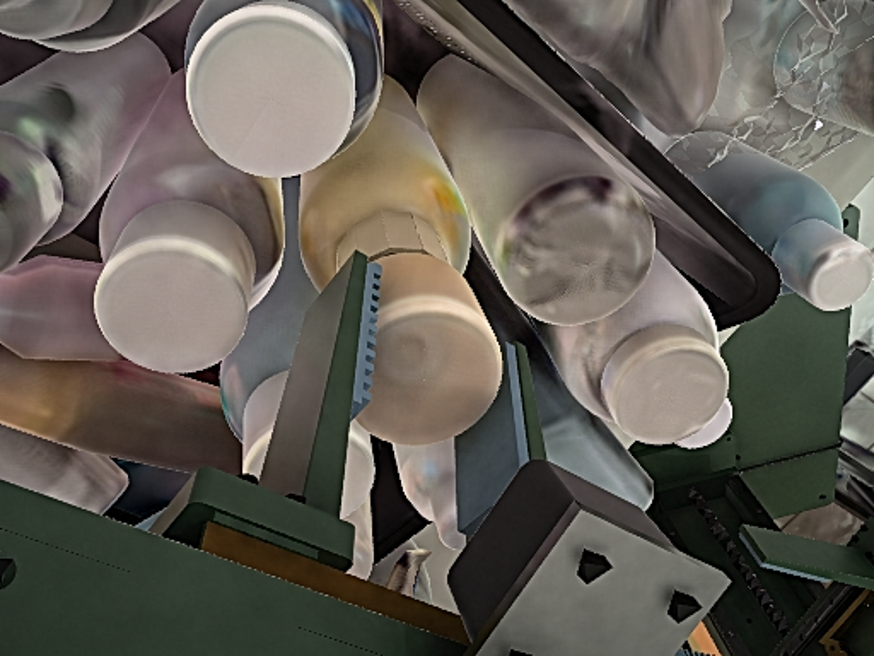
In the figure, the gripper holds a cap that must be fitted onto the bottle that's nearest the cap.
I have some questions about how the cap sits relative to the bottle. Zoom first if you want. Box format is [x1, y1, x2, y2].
[300, 170, 550, 420]
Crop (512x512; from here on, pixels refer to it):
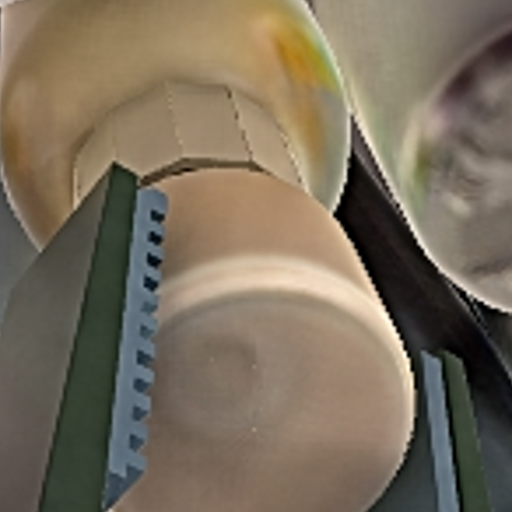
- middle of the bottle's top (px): (206, 276)
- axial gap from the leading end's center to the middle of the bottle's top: 3 mm

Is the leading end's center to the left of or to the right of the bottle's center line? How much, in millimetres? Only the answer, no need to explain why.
0 mm

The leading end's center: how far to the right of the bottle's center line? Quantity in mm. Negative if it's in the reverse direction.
0
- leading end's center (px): (214, 309)
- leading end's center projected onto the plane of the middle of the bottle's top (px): (212, 297)

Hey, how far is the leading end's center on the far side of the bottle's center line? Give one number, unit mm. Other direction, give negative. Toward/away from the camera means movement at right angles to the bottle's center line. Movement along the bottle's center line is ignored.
3

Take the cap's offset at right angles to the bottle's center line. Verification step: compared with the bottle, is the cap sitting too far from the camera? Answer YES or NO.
YES
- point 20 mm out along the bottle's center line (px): (223, 349)
